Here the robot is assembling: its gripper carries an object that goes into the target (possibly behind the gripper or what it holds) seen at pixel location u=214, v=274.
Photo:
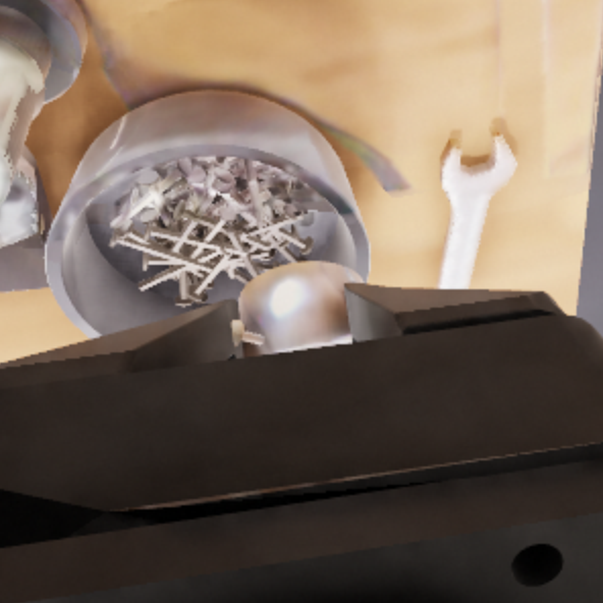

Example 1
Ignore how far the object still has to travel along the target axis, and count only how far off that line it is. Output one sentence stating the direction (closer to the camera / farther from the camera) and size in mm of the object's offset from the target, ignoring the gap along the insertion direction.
The object is 4.8 mm closer to the camera.

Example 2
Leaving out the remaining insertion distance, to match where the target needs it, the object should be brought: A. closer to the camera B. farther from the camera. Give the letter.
B

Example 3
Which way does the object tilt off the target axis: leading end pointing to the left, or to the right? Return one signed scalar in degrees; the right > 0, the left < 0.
-1

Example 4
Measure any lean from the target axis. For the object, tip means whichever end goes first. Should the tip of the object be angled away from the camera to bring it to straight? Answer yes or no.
yes

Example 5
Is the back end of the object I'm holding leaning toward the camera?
No.

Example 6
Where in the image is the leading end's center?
(302, 297)

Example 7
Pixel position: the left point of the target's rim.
(63, 281)

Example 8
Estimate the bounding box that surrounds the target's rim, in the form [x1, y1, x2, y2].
[62, 156, 355, 365]

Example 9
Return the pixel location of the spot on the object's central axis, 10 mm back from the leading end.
(306, 336)

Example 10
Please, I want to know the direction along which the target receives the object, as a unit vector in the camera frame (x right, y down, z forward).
[-0.13, -0.65, 0.75]

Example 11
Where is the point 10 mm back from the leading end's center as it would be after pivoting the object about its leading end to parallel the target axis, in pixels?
(305, 330)

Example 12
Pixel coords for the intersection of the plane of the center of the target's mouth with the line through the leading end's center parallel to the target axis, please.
(298, 256)

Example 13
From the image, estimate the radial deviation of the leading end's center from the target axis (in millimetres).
20.6 mm
